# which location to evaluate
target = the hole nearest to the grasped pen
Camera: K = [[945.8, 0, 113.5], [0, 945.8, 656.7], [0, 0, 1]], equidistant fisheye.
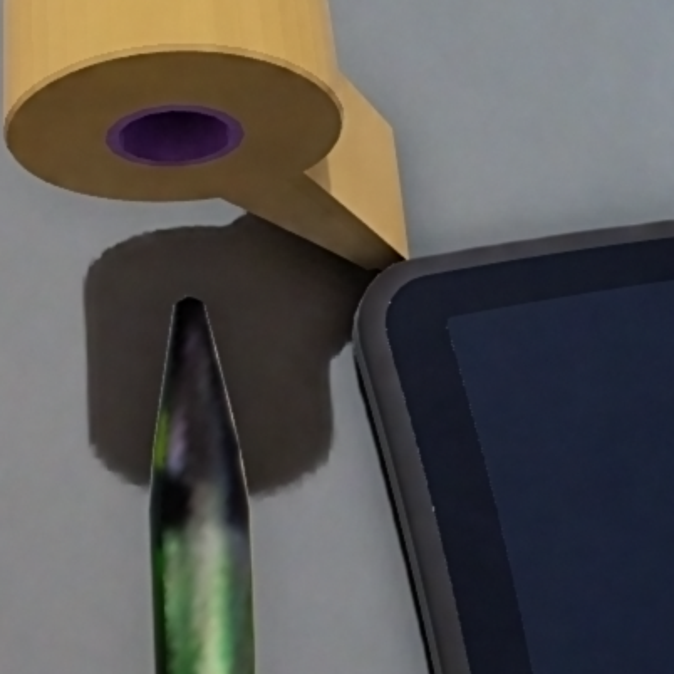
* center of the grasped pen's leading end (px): (188, 294)
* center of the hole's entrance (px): (174, 137)
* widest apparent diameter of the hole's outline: 113 px
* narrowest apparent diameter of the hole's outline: 50 px
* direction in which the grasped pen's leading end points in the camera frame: [-0.04, -1.00, -0.06]
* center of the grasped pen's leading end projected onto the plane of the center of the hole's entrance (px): (177, 123)
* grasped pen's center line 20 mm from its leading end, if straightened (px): (198, 498)

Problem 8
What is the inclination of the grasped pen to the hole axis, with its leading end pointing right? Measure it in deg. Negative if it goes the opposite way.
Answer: 0

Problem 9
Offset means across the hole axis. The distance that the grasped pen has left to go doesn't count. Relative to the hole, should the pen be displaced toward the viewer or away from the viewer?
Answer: Away from the viewer

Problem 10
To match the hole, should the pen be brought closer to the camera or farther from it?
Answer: Farther
